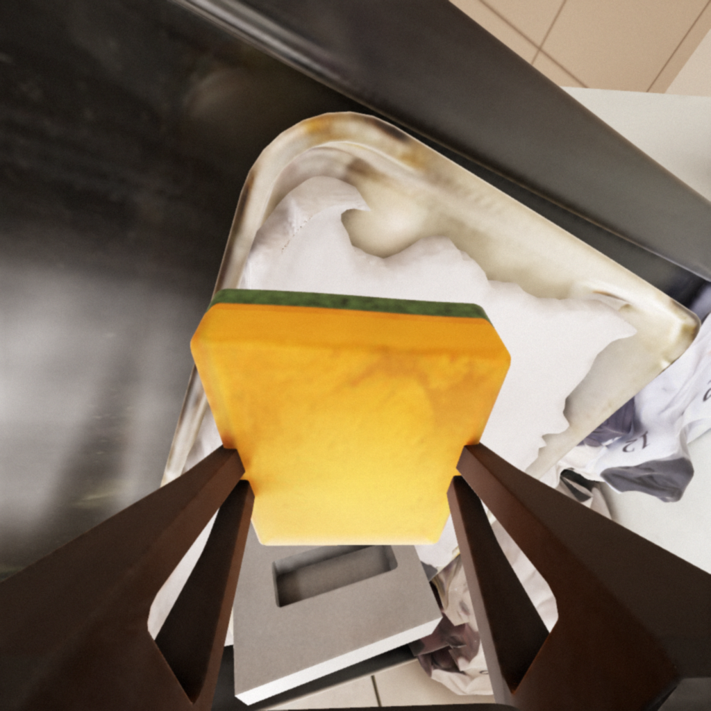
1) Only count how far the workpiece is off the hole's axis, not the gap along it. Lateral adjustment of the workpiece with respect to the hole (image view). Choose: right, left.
Left

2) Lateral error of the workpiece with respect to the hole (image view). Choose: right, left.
Right

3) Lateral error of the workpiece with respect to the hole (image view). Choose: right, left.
Right

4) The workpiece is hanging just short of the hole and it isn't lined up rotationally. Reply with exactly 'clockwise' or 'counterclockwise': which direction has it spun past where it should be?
clockwise

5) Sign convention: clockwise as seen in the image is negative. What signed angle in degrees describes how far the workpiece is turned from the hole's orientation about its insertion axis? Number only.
-15

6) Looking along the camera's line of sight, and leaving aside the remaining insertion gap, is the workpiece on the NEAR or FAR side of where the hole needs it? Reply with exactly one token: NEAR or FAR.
NEAR

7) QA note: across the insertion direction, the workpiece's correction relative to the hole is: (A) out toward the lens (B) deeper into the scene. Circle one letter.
B

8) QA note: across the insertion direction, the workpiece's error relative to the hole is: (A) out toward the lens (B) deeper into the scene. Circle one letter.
A
